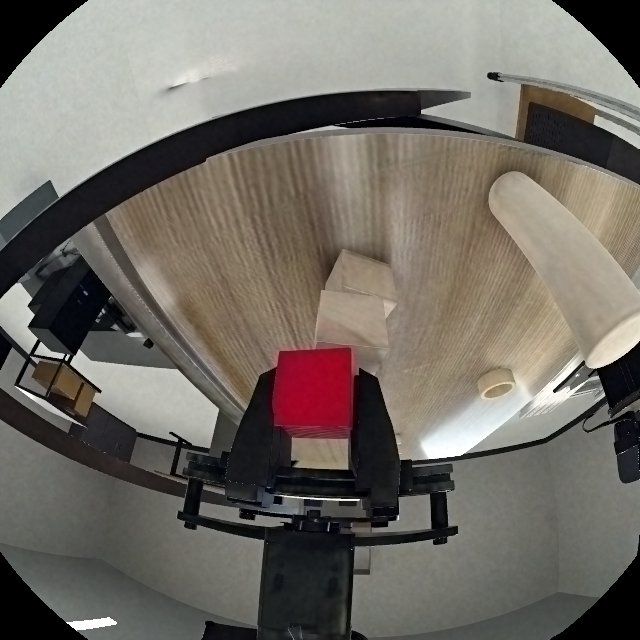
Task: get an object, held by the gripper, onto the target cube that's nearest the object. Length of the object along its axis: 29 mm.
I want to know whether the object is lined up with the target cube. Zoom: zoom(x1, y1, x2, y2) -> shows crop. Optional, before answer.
zoom(240, 180, 490, 430)
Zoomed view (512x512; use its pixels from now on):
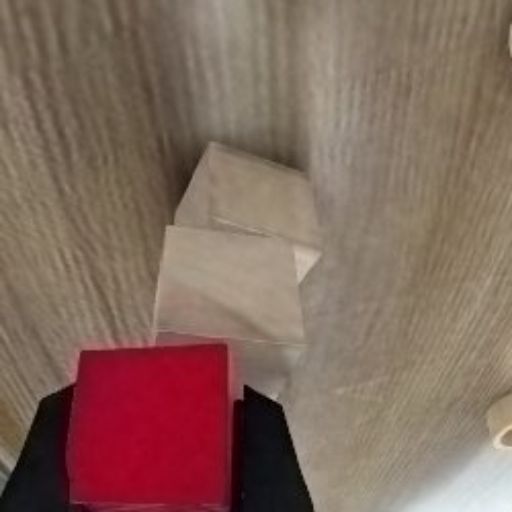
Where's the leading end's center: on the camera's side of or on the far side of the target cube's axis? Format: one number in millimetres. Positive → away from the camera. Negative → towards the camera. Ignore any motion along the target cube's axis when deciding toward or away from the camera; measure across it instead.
-3.9
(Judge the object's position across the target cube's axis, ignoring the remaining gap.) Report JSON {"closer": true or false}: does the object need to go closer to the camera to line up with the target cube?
{"closer": false}
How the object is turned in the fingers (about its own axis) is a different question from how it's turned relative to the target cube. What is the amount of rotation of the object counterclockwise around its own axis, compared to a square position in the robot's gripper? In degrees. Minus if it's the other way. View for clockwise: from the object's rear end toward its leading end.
+10
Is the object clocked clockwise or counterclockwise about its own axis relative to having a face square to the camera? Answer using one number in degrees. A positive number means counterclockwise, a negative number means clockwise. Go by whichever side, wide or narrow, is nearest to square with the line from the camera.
+13
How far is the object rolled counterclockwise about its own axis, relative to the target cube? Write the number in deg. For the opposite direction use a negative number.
+18
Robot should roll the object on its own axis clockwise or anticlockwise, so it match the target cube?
clockwise
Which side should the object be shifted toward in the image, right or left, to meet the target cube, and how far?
Right, 11.0 mm
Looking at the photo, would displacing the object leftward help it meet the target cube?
No
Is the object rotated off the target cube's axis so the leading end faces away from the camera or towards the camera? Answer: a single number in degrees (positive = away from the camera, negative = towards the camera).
-7
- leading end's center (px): [166, 377]
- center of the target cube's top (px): [219, 377]
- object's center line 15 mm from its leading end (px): [163, 447]
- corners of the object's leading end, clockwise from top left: [77, 350], [227, 341], [242, 400], [120, 404]
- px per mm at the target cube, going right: 4.7
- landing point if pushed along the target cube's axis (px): [167, 366]
